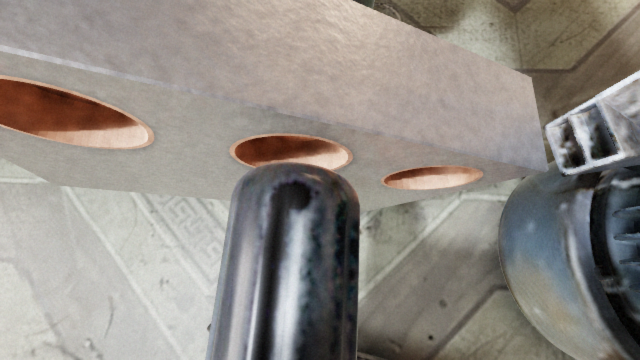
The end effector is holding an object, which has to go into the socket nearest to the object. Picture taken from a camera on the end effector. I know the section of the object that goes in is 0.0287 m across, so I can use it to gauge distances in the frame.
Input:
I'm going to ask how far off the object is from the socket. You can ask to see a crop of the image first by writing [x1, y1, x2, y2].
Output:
[90, 0, 440, 350]
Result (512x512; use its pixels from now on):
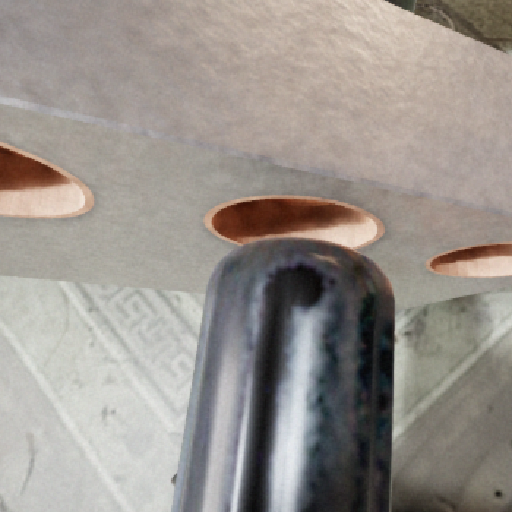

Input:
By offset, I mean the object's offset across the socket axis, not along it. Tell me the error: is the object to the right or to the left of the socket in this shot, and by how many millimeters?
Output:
To the right, 2.0 millimeters

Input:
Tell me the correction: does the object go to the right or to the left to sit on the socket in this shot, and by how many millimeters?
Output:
To the left, 2.0 millimeters

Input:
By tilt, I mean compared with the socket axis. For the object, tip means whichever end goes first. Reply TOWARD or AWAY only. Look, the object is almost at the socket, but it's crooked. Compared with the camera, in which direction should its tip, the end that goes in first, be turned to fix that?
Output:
TOWARD

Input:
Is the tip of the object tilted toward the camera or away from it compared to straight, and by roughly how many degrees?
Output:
Away from the camera, 2°

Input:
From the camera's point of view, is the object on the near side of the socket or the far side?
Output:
The near side.

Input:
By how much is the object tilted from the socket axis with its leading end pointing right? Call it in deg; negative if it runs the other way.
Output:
4

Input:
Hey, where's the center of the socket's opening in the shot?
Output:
[295, 230]

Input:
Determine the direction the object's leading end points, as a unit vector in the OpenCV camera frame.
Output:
[0.08, -0.95, 0.29]

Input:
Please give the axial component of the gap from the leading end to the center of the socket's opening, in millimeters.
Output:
7.2

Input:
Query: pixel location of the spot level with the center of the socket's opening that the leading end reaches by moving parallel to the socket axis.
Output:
[308, 214]

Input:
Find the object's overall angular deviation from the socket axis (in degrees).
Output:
4
